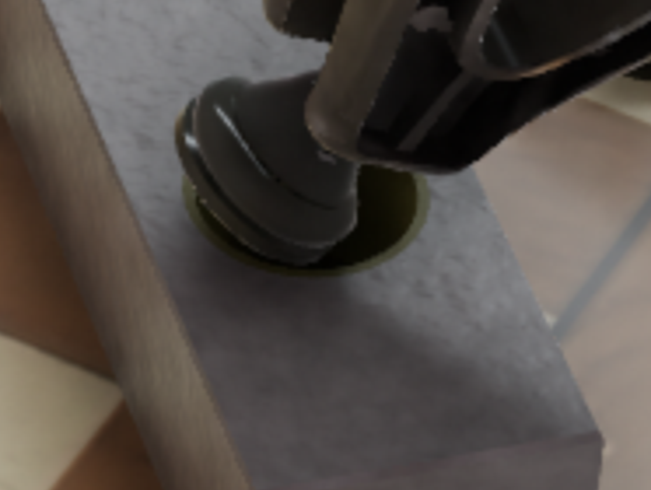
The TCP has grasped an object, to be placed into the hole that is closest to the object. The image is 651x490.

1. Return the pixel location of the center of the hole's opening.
(306, 192)
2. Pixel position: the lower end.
(248, 186)
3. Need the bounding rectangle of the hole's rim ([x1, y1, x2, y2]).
[194, 117, 417, 269]
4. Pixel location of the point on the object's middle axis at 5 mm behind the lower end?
(290, 147)
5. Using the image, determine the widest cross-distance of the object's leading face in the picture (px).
203
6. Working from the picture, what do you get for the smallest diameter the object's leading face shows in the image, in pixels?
93
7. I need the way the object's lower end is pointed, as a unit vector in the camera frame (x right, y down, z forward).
[-0.66, 0.60, 0.45]
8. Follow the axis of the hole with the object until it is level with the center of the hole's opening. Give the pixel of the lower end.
(244, 232)
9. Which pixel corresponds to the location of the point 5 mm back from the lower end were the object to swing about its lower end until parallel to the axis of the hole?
(252, 138)
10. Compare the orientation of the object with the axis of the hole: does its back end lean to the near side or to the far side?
Far side
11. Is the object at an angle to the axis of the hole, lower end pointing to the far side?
No
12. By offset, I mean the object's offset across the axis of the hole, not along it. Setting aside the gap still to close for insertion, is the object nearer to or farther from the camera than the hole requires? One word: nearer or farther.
nearer
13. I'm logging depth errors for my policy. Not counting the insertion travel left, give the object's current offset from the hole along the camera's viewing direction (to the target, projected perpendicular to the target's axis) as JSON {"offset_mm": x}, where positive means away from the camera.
{"offset_mm": -5}
